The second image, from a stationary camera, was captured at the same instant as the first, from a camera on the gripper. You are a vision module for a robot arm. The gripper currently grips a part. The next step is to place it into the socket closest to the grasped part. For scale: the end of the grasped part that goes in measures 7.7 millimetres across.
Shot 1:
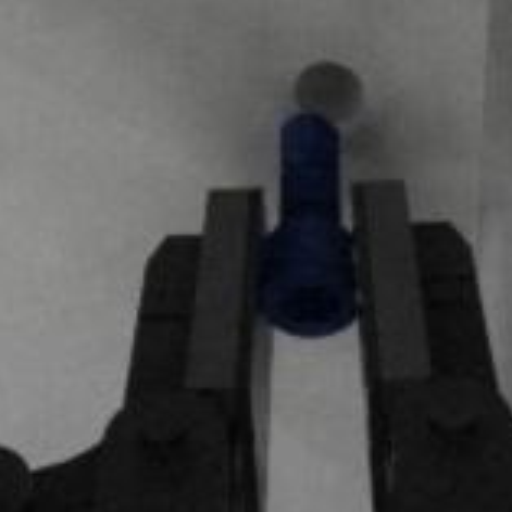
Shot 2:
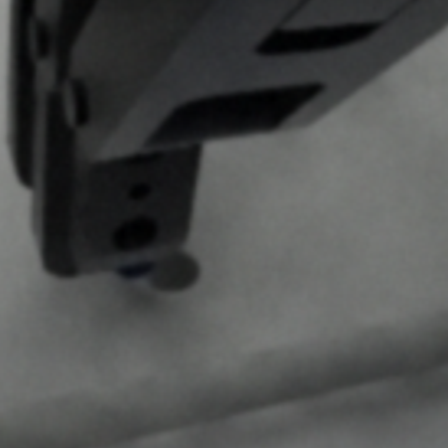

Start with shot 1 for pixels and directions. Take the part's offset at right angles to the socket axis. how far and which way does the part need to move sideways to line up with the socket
2 mm right
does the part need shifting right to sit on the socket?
yes
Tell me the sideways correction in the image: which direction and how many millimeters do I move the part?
Right, 2 mm
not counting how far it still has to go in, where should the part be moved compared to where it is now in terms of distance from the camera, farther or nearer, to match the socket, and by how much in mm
nearer, 6 mm
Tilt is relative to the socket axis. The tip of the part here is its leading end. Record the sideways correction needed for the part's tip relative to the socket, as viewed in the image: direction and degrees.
Right, 8°
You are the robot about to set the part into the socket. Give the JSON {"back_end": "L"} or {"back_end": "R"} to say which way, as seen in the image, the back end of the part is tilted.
{"back_end": "R"}
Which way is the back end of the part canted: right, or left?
It's canted right.
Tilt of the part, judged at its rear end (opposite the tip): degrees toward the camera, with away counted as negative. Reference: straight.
-9°
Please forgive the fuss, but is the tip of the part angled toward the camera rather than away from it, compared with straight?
Yes
